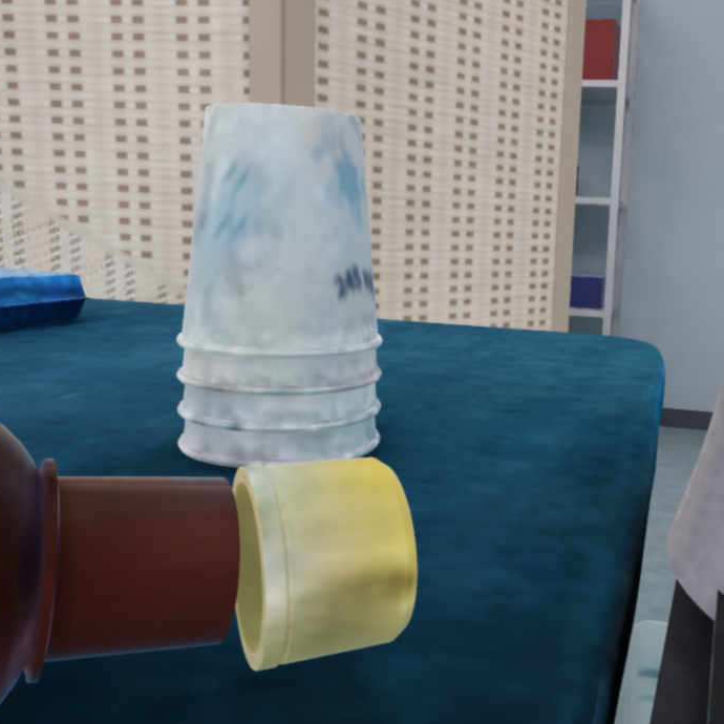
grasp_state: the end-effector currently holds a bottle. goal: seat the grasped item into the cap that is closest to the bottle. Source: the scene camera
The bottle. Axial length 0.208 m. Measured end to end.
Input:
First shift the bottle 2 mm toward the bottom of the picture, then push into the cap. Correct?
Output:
Not yet. Tilt the bottle's tail end 5 degrees toward the bottom of the picture and 7 degrees to the far side, pivoting on its leading end. Then make that move, and push it straight in.
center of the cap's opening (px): (246, 566)
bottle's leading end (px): (218, 558)
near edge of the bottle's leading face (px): (242, 556)
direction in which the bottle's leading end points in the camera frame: [0.84, 0.08, 0.54]
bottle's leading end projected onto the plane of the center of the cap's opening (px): (245, 555)
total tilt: 9 degrees
